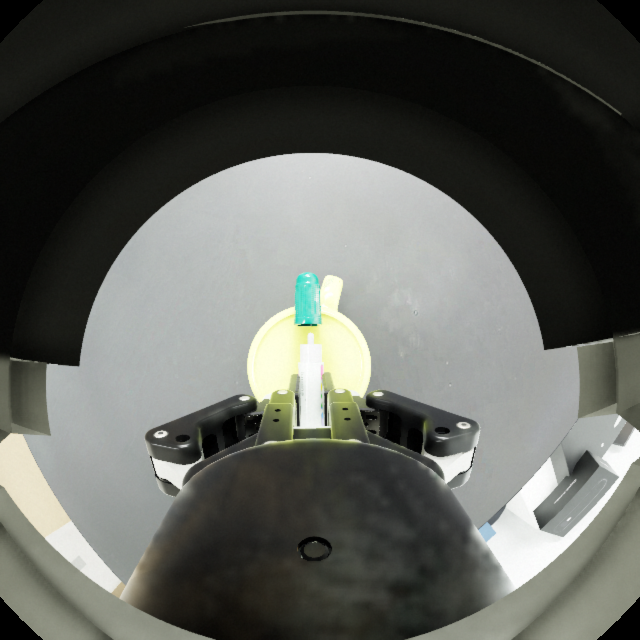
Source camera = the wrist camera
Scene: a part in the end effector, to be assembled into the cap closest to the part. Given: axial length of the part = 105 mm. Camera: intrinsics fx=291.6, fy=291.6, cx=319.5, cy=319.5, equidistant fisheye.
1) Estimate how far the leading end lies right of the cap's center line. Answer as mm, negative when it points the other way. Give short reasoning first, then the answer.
Leading end at (310, 332), cap at (308, 325)
Gap along the axis ≈ 4.9 mm
Pushed straight in, it lands at (310, 324)
Its miss has a component of 2.6 px right
Scale that way ≈ 1.57 px/mm
Offset = 2.6 / 1.57 = 1.7 mm
Answer: +1.7

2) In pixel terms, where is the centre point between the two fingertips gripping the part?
(311, 387)

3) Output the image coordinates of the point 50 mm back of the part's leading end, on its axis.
(312, 411)

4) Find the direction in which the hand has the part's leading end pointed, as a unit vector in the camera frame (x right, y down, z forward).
[-0.02, -0.99, 0.11]

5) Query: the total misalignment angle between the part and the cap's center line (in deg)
0 deg
